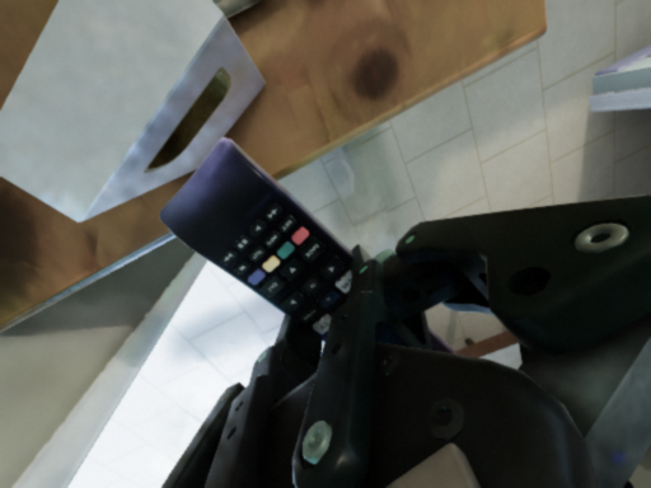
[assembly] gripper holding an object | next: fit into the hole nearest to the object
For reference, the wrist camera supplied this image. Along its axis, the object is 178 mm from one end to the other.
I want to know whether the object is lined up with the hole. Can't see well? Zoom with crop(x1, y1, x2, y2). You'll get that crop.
crop(80, 50, 450, 420)
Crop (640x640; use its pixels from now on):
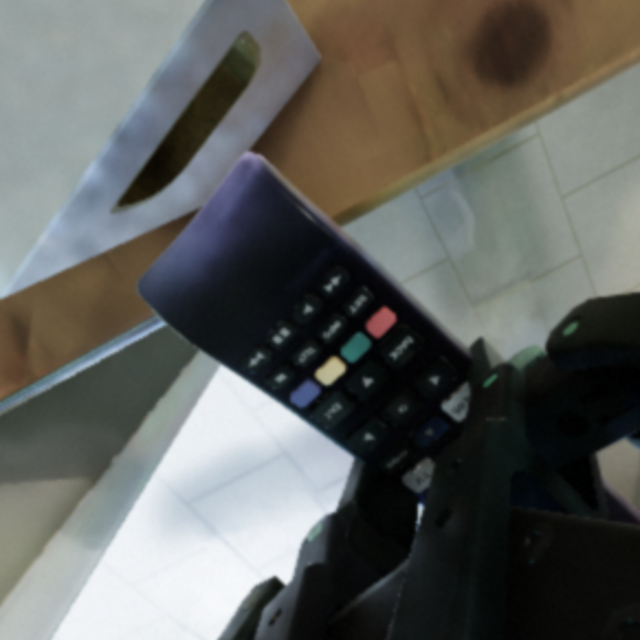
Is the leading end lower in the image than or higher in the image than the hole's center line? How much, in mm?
Lower, 15.5 mm
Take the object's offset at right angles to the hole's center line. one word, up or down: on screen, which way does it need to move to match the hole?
up
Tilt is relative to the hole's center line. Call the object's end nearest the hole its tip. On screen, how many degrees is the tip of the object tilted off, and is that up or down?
2°, up
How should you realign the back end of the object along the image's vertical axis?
Tilt it up
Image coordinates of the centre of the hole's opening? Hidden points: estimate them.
(195, 129)
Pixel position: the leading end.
(194, 214)
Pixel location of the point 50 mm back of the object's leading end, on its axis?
(351, 346)
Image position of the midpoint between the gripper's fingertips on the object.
(441, 414)
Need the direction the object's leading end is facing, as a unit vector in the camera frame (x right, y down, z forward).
[-0.68, -0.63, -0.38]
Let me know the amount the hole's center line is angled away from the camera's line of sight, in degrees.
77 deg
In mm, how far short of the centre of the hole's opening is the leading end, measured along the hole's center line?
11.4 mm
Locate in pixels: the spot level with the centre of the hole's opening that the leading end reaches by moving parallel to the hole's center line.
(149, 178)
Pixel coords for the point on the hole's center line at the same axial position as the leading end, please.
(237, 166)
